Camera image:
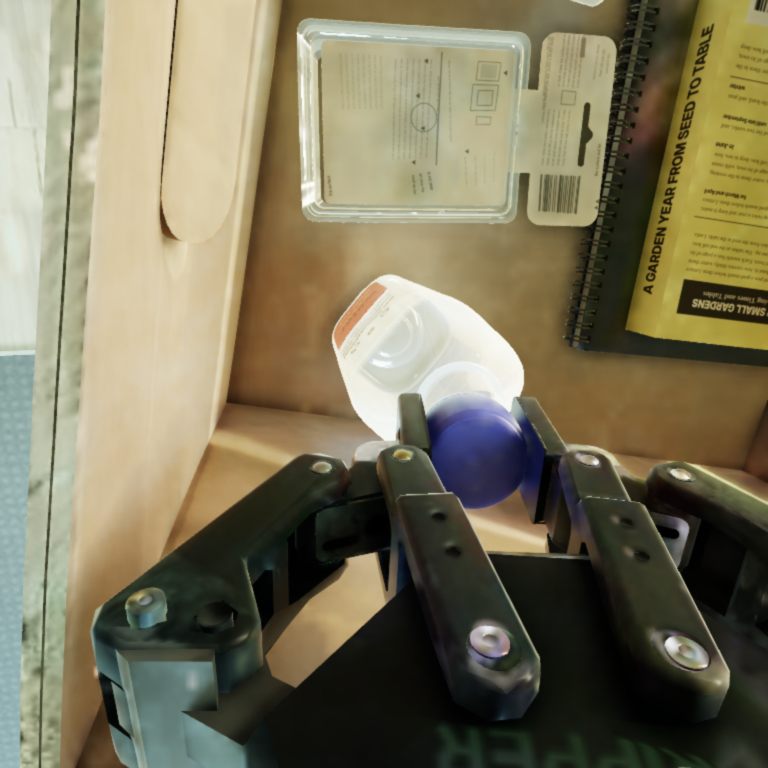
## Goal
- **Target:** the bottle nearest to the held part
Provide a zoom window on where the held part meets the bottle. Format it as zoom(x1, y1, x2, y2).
zoom(360, 320, 560, 520)
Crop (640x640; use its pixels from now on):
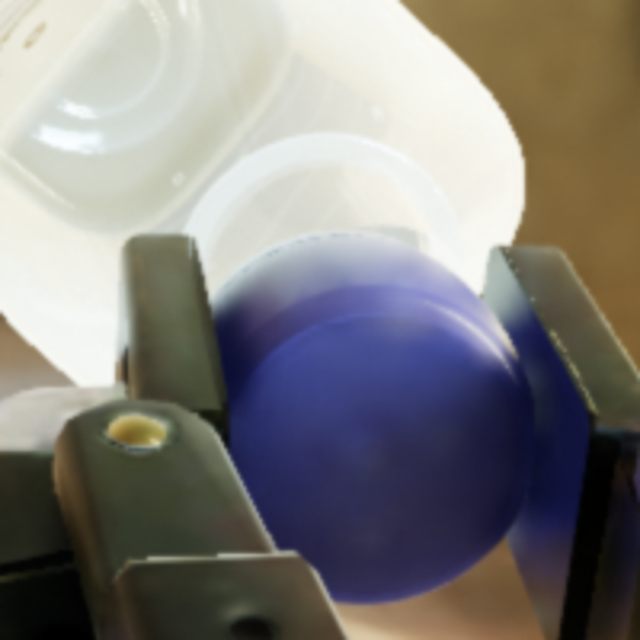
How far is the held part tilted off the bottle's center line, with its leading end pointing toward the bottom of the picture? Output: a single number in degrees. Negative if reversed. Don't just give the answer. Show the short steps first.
Leading end at (334, 374)
20 mm back along its center line: (368, 448)
If it were straight, that would be at (403, 456)
The difference has a component of 9.7 px toward the top of the picture
At about 10.94 px/mm, that's 9.7 / 10.94 = 0.9 mm
Its back end leans asin(0.9 / 20) = 3° that way, so its leading end points toward the bottom of the picture
=> 3
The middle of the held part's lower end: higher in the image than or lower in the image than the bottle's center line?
Lower
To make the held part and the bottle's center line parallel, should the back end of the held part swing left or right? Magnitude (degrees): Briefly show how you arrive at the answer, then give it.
Leading end at (334, 374)
20 mm back along its center line: (368, 448)
If it were straight, that would be at (403, 456)
The difference has a component of 33.7 px left
At about 11.35 px/mm, that's 33.7 / 11.35 = 3.0 mm
Its back end leans asin(3.0 / 20) = 9° that way, so its leading end points right
=> Right, 9 degrees
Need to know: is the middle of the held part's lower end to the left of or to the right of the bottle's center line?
Left
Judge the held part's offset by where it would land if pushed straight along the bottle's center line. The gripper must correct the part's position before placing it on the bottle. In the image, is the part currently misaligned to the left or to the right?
To the left
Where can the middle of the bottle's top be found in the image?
(372, 335)
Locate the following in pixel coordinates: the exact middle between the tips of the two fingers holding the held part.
(333, 329)
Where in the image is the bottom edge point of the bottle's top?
(367, 442)
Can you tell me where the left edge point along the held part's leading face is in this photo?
(182, 375)
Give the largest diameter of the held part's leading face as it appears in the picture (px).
305 px
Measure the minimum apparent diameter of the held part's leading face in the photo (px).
287 px
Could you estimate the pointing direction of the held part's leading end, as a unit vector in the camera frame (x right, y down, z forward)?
[0.00, -0.22, 0.98]
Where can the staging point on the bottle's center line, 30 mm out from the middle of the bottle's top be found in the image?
(483, 452)
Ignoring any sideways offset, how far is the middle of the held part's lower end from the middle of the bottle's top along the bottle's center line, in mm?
7.8 mm
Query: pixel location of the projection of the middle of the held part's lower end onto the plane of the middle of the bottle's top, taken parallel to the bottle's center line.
(312, 347)
